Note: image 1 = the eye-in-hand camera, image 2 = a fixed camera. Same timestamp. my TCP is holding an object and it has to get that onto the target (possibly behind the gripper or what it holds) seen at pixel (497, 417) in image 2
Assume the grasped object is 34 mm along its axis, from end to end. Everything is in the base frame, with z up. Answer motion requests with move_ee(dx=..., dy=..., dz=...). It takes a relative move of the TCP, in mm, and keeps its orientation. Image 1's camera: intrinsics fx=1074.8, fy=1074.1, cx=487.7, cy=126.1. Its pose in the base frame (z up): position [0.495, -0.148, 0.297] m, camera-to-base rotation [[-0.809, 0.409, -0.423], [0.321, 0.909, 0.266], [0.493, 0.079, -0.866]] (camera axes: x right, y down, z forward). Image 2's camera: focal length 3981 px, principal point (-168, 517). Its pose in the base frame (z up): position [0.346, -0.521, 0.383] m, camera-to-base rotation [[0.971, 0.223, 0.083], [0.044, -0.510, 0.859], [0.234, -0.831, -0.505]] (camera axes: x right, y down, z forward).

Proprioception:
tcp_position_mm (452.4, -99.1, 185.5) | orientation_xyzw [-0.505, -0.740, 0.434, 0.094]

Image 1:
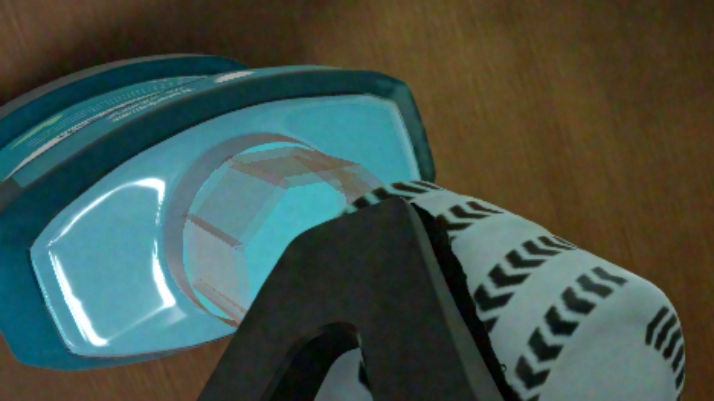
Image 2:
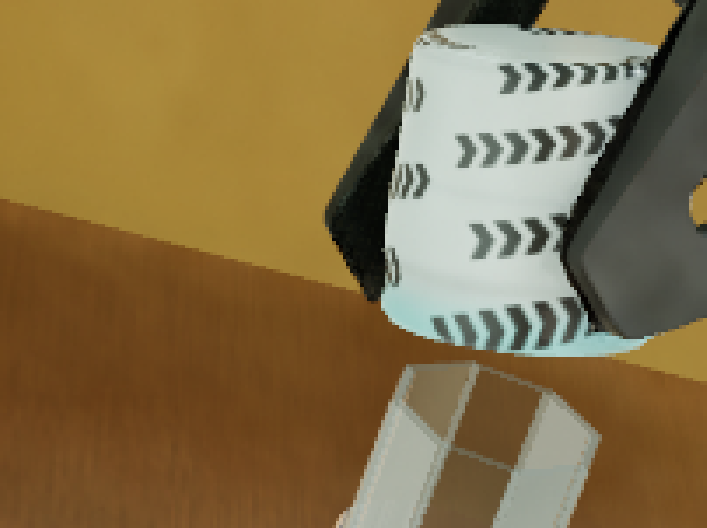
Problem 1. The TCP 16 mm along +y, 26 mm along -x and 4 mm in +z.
move_ee(dx=-26.0, dy=16.0, dz=4.0)
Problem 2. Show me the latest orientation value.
[-0.505, -0.740, 0.434, 0.094]
